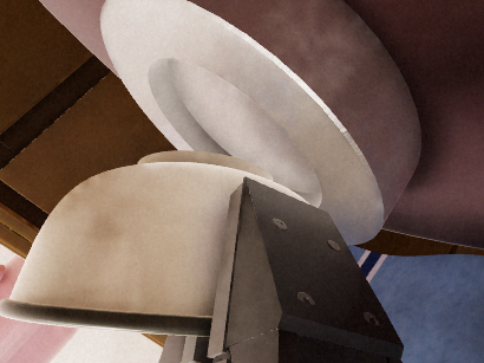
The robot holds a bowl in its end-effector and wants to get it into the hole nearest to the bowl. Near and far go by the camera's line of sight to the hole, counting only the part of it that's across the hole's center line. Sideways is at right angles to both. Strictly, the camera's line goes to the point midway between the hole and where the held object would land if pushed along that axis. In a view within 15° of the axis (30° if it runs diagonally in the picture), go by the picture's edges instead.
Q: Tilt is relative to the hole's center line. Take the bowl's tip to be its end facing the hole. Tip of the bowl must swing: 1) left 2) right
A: 2
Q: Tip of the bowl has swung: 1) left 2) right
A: 1
